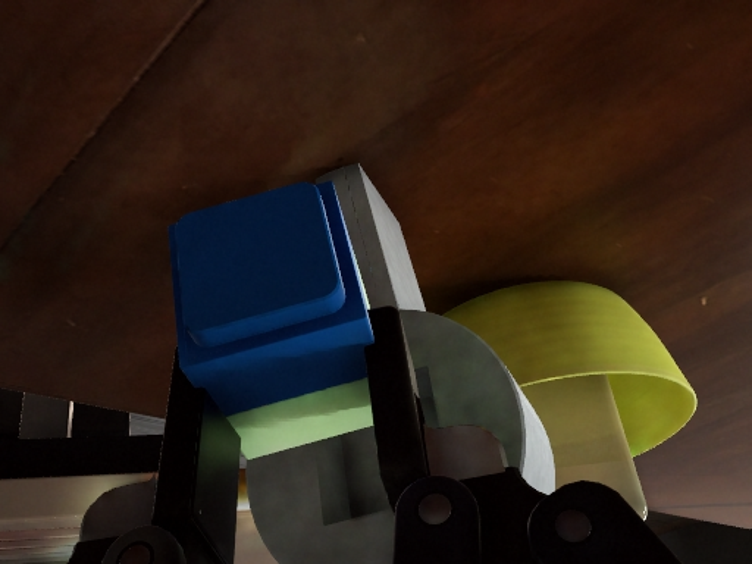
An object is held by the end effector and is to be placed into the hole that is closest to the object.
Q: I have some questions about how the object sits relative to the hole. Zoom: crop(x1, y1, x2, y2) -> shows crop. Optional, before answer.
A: crop(20, 104, 480, 564)
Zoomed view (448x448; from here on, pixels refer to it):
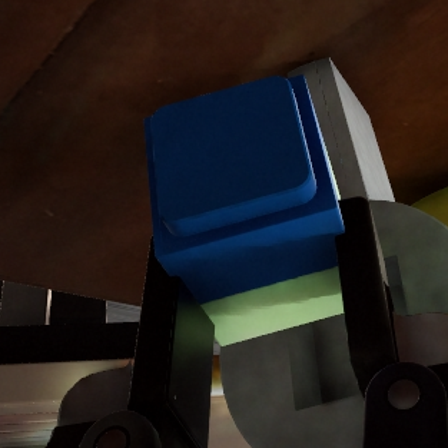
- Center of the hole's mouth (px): (347,331)
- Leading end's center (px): (281,261)
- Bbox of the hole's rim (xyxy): [282, 254, 420, 411]
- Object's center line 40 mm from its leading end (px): (231,154)
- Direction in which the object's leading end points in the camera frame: [0.16, 0.57, 0.81]
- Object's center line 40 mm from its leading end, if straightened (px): (183,180)
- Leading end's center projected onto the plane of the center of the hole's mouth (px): (340,310)
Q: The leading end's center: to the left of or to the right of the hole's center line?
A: Left
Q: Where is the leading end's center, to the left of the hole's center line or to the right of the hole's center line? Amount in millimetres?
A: Left, 1.8 mm
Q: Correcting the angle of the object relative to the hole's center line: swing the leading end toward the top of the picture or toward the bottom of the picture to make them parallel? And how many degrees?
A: Up, 5.9°
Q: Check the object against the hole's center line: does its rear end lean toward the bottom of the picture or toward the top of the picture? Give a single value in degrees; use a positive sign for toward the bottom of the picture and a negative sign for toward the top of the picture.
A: -5.9
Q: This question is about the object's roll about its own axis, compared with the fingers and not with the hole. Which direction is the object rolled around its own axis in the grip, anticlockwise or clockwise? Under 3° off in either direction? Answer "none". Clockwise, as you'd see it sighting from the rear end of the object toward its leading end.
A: Anticlockwise
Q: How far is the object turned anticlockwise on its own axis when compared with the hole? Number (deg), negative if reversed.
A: +5.4
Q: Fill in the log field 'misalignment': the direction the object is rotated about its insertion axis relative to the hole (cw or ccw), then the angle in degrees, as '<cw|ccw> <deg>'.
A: ccw 5.4
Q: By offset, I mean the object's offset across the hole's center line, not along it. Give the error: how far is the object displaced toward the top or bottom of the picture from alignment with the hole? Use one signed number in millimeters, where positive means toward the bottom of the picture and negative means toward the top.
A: -5.6 mm
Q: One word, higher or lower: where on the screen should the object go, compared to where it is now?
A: lower
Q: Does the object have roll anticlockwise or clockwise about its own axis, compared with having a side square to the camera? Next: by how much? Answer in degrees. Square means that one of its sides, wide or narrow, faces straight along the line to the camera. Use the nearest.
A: Clockwise, 12.1°
